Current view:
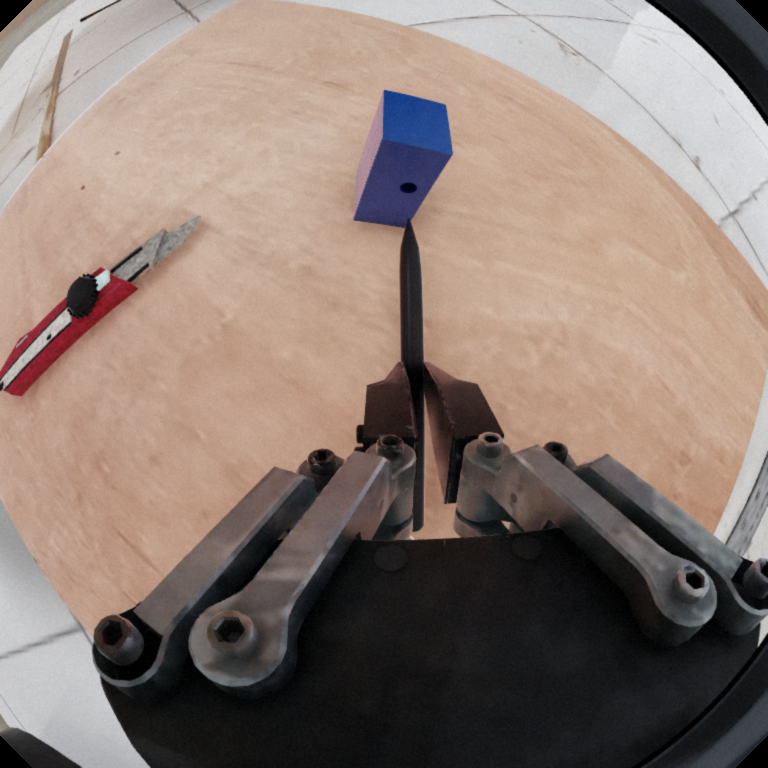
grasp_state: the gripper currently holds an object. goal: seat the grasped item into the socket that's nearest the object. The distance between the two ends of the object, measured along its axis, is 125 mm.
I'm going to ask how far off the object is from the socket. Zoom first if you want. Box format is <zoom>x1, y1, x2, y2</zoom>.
<zoom>340, 150, 490, 300</zoom>
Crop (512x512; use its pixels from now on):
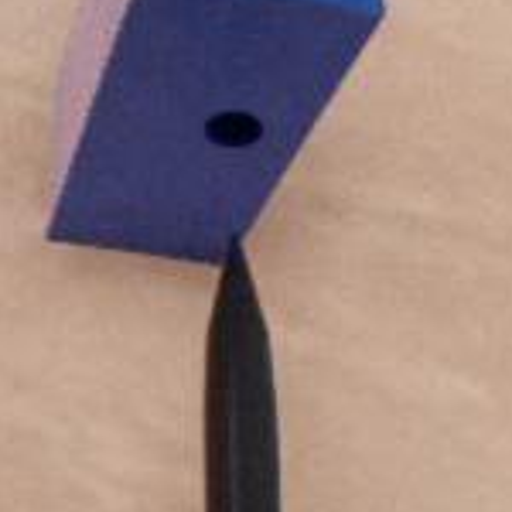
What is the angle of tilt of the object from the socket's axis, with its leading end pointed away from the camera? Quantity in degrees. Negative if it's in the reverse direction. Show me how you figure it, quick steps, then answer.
Leading end at (234, 233)
30 mm back along its center line: (241, 464)
If it were straight, that would be at (237, 453)
The difference has a component of 12.8 px farther from the camera
At about 3.6 px/mm, that's 12.8 / 3.6 = 3.6 mm
Its tail end leans asin(3.6 / 30) = 7° that way, so its leading end points closer to the camera
=> -7
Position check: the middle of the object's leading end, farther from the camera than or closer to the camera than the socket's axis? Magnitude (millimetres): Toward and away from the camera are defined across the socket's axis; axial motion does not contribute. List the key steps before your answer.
Leading end at (234, 233), socket at (233, 129)
Gap along the axis ≈ 15.2 mm
Pushed straight in, it lands at (232, 138)
Its miss has a component of 8.8 px farther from the camera
Scale that way ≈ 4.82 px/mm
Offset = 8.8 / 4.82 = 1.8 mm
=> 1.8 mm farther
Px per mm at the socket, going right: 8.0
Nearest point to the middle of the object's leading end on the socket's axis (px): (235, 225)
